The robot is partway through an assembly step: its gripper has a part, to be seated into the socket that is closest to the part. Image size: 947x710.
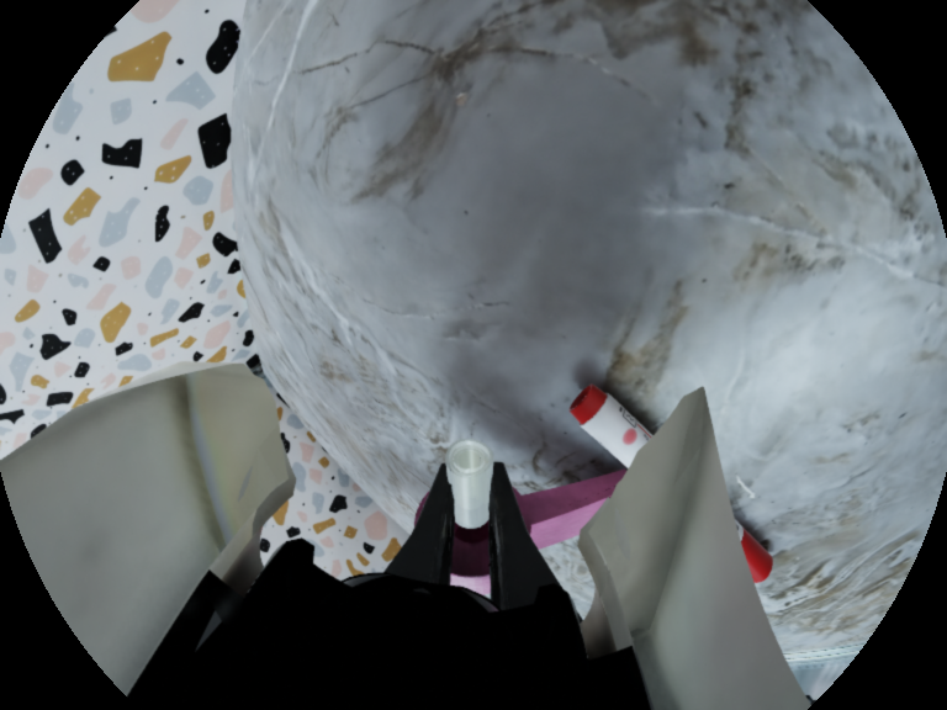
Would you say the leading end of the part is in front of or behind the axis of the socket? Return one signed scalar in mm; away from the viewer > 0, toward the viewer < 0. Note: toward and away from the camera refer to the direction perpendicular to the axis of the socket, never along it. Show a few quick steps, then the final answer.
Leading end at [471, 511], socket at [472, 521]
Gap along the axis ≈ 7.2 mm
Pushed straight in, it lands at [471, 518]
Its miss has a component of 3.4 px away from the viewer
Scale that way ≈ 2.22 px/mm
Offset = 3.4 / 2.22 = 1.5 mm
=> +1.5
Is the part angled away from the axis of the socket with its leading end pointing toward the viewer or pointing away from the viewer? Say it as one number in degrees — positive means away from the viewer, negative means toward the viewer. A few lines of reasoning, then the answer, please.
If it were straight, the part would be seen about 23° from end-on
It's seen about 28° from end-on
Its back end leans 28 - 23 = 5° away from the viewer, so its leading end points toward the viewer
=> -5
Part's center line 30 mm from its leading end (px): [469, 468]
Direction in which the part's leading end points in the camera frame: [0.01, 0.82, 0.58]
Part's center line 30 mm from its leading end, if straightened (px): [467, 474]
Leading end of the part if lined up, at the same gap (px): [471, 515]
